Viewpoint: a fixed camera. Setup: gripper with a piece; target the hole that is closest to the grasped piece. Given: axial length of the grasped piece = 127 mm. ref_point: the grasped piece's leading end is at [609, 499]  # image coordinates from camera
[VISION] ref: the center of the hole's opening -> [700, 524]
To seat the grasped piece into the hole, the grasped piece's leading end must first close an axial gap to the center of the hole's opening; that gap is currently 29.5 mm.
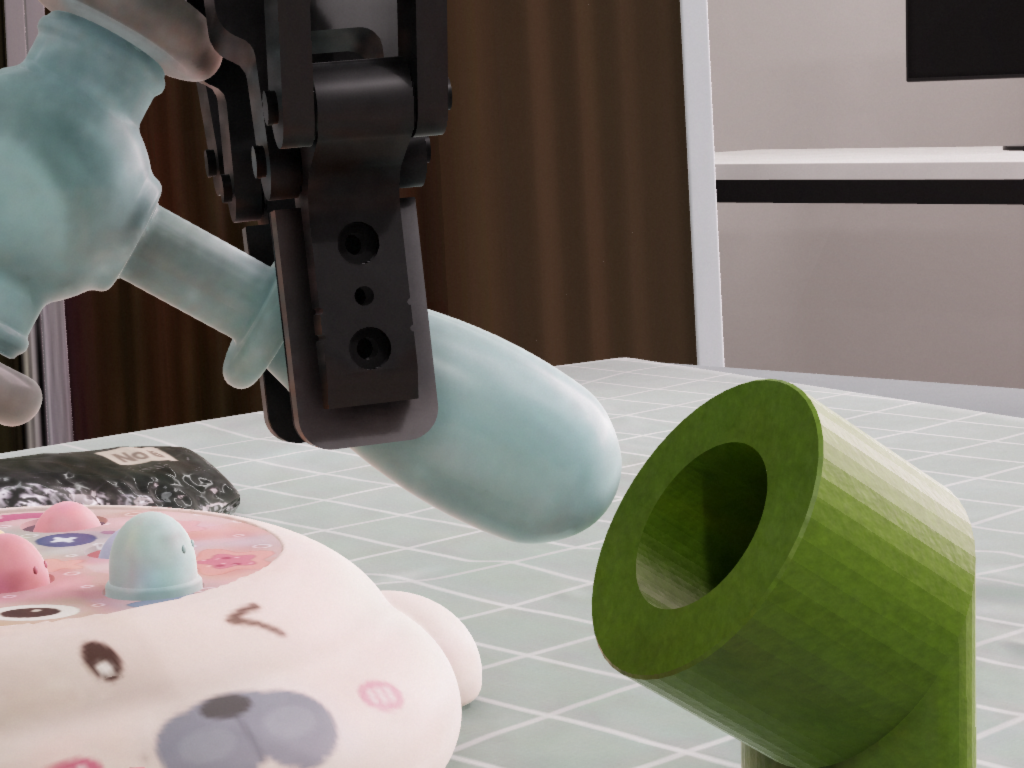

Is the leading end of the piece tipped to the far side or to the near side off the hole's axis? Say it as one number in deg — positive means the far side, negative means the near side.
-12
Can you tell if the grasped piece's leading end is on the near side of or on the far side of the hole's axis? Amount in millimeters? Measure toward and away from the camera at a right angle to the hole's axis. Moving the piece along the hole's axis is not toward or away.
Near side, 20 mm
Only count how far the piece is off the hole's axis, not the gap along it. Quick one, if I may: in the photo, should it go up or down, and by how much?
Up, 5 mm
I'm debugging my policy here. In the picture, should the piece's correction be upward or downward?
Upward
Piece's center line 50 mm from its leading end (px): [352, 360]
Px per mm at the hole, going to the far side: 2.8
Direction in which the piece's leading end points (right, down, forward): [0.86, 0.47, 0.21]
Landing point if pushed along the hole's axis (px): [735, 576]
